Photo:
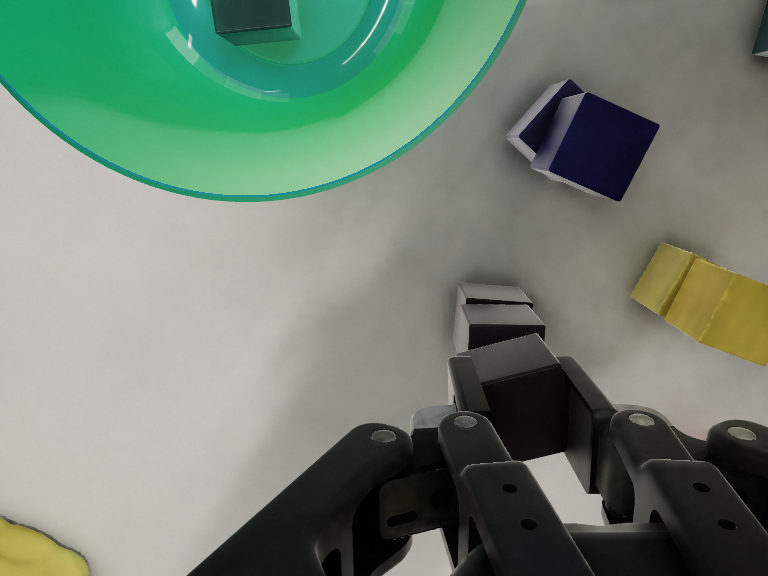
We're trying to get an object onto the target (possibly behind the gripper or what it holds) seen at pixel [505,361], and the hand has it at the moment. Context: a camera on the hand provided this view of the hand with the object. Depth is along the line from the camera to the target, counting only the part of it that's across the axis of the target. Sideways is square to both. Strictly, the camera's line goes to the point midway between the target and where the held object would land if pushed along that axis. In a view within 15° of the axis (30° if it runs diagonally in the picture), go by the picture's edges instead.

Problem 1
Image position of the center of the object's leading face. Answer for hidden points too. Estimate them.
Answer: (505, 380)

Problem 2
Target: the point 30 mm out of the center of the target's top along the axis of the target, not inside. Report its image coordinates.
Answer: (526, 400)

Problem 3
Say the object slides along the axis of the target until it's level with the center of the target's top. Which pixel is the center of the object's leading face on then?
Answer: (495, 359)

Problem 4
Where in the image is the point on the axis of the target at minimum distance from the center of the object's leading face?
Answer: (516, 381)

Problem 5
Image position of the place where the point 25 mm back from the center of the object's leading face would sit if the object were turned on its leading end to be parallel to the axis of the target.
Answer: (523, 418)

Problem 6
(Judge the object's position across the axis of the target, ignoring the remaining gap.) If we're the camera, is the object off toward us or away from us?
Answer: toward us

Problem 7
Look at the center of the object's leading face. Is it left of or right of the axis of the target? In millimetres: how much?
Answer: Left, 3 mm

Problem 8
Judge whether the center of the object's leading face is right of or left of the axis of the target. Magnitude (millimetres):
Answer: Left, 3 mm

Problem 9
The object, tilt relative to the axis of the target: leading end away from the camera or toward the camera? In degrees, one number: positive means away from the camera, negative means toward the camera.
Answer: 0

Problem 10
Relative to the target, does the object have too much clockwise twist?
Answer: No.

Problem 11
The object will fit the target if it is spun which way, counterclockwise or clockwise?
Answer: clockwise

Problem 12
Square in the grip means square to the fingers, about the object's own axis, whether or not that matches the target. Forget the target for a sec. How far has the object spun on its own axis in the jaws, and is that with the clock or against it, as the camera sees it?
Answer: 15 degrees against the clock

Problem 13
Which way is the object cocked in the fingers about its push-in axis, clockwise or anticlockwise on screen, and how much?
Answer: anticlockwise, 15°
